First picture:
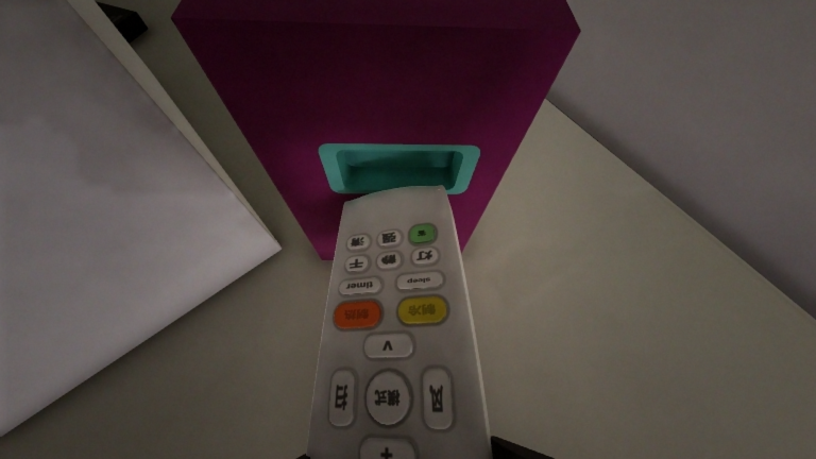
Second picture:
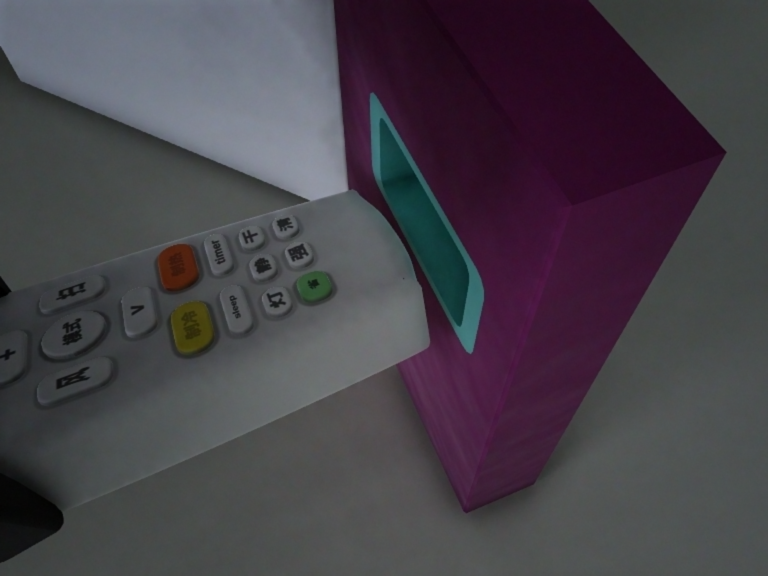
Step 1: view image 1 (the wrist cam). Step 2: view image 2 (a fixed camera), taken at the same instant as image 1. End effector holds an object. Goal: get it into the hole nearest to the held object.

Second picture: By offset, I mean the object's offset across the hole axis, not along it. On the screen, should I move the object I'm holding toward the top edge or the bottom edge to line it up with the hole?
top
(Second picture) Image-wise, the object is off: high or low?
Low
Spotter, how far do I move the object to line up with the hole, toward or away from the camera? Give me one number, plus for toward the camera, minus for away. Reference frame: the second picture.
+10 mm
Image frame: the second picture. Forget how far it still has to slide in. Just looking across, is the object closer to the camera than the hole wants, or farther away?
farther away
